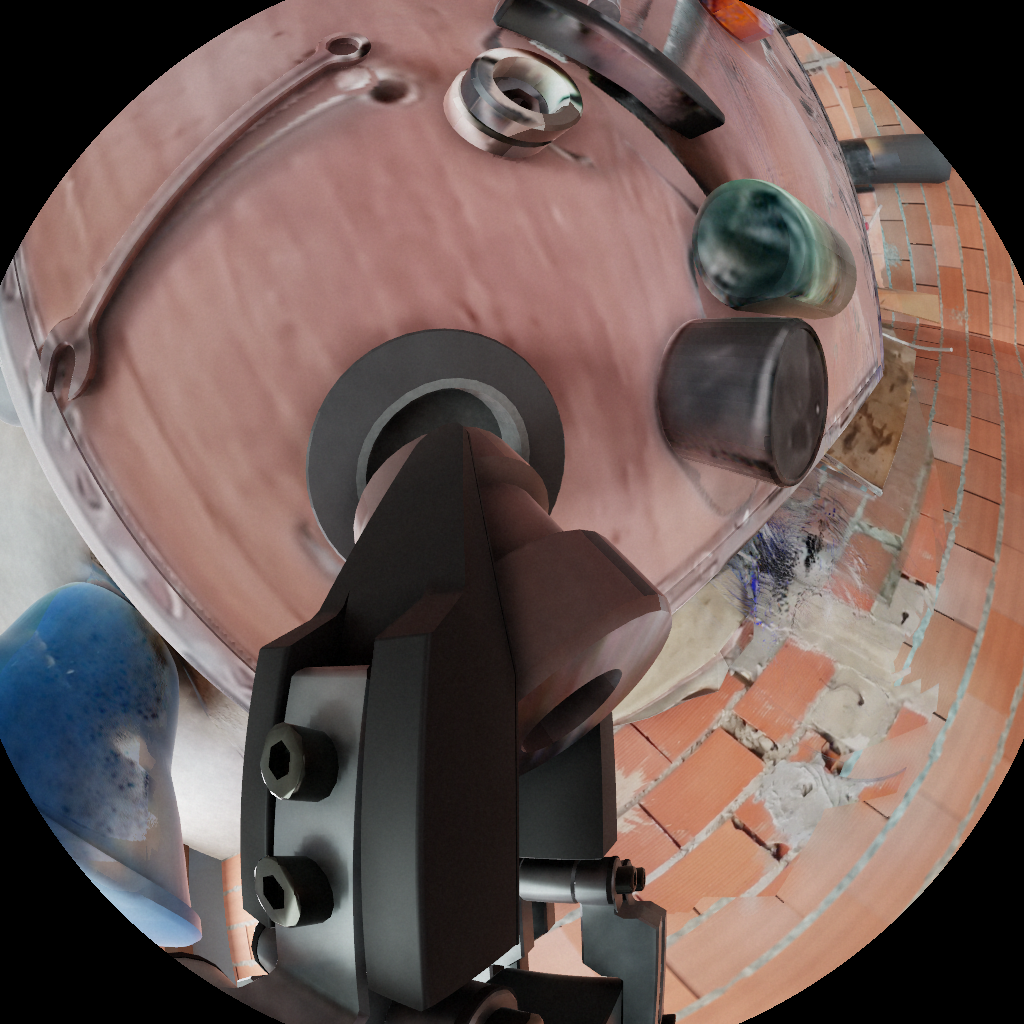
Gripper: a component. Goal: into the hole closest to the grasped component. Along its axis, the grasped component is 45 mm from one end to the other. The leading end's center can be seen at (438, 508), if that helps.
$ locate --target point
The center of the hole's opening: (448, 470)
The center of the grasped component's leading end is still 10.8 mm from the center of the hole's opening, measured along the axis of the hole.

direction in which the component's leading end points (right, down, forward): [-0.54, -0.51, 0.67]
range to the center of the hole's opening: 8.4 cm
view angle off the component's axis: 40.4°
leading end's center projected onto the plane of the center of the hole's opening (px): (425, 493)
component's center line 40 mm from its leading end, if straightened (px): (547, 624)
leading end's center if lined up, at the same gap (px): (464, 482)
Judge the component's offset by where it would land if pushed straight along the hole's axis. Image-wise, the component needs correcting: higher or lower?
Higher
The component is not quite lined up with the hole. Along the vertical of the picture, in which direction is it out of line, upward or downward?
Downward
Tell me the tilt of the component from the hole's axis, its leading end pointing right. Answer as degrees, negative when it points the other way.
-8.0
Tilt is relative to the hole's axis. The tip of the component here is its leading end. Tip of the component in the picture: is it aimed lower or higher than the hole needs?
higher
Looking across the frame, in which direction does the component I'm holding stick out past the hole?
To the left.
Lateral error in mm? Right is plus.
-5.5 mm
